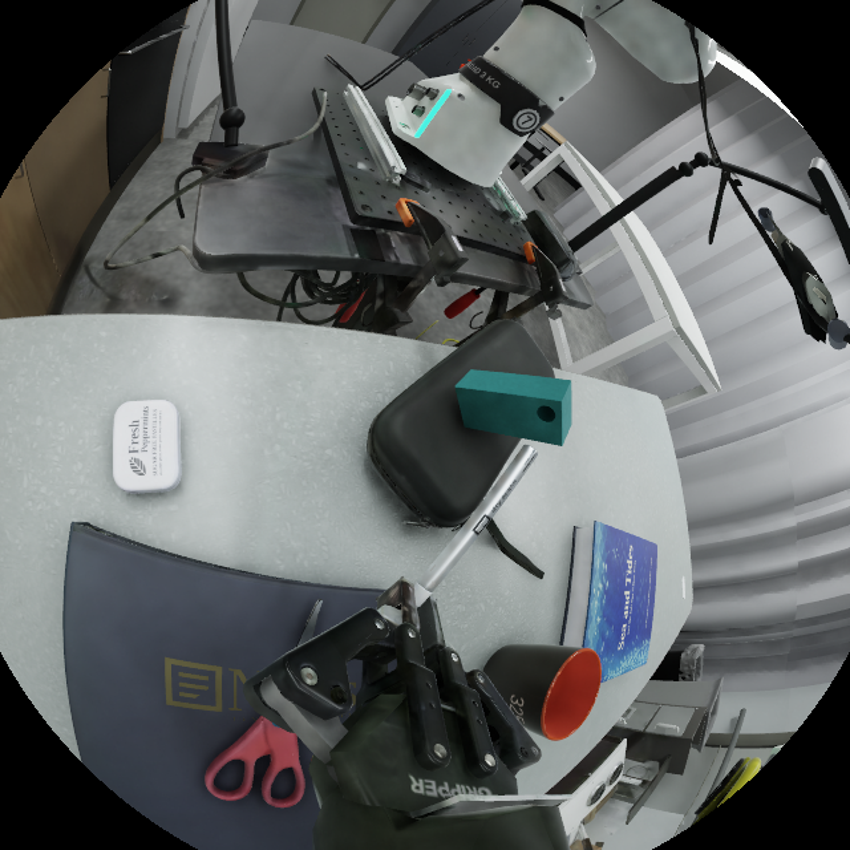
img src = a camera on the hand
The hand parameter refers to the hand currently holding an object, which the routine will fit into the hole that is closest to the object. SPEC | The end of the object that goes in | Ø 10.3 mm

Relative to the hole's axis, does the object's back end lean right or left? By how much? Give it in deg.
Left, 5.7°

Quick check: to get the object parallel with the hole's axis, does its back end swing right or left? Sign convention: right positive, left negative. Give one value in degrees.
5.7

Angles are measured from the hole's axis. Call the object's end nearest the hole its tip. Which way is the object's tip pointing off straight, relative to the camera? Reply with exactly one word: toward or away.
toward

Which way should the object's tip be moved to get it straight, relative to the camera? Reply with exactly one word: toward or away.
away

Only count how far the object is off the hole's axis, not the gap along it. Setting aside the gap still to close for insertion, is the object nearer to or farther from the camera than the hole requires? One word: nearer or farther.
farther

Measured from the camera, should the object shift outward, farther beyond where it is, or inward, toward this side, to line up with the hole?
Inward
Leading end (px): (531, 449)
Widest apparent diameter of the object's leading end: 17 px
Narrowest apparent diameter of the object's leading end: 6 px
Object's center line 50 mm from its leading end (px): (480, 518)
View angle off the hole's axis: 40.4°
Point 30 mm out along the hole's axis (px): (529, 444)
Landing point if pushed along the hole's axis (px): (544, 423)
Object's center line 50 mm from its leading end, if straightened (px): (494, 513)
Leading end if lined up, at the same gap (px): (532, 439)
